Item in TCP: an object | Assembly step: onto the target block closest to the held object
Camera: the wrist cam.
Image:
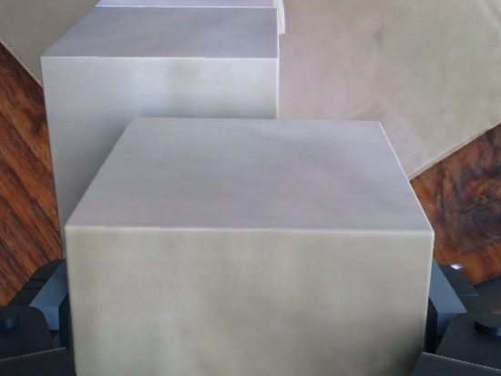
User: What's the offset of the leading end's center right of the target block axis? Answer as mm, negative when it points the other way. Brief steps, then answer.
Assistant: Leading end at x=254, y=231, target block at x=164, y=168
Gap along the axis ≈ 9.7 mm
Pushed straight on, it lands at x=255, y=213
Its miss has a component of 98.3 px right
Scale that way ≈ 3.82 px/mm
Offset = 98.3 / 3.82 = 25.7 mm
Final answer: +25.7
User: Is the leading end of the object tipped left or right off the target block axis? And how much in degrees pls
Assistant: 0°
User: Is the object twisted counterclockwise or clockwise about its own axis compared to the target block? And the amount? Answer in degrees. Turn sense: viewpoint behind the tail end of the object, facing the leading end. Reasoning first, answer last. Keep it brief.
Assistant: Across its leading end, its midline runs from x=136, y=230 to x=372, y=233
Matched to the target block, that would run from x=136, y=231 to x=372, y=232
So it's rolled about 1° clockwise
Final answer: Clockwise, 1°
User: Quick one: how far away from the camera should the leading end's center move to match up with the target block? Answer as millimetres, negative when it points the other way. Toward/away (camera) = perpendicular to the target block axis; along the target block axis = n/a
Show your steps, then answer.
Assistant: Leading end at x=254, y=231, target block at x=164, y=168
Gap along the axis ≈ 9.7 mm
Pushed straight on, it lands at x=255, y=213
Its miss has a component of 26.1 px farther from the camera
Scale that way ≈ 3.4 px/mm
Offset = 26.1 / 3.4 = 7.7 mm
Final answer: -7.7
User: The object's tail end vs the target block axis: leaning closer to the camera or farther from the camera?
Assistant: Closer
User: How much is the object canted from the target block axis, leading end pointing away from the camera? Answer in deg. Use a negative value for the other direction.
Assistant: +4
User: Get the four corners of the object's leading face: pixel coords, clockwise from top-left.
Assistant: x=131, y=116, x=379, y=120, x=365, y=336, x=141, y=332
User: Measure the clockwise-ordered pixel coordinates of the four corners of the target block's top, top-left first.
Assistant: x=36, y=54, x=280, y=56, x=277, y=270, x=61, y=267
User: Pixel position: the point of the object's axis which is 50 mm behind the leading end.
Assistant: x=249, y=357
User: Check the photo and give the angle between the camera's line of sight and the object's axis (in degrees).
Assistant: 27°
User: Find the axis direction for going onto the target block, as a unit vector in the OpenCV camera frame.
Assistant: [0.02, -0.36, 0.93]
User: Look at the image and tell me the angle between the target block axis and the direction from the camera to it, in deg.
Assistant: 27°
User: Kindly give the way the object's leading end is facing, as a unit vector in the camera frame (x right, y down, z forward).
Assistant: [0.01, -0.30, 0.95]
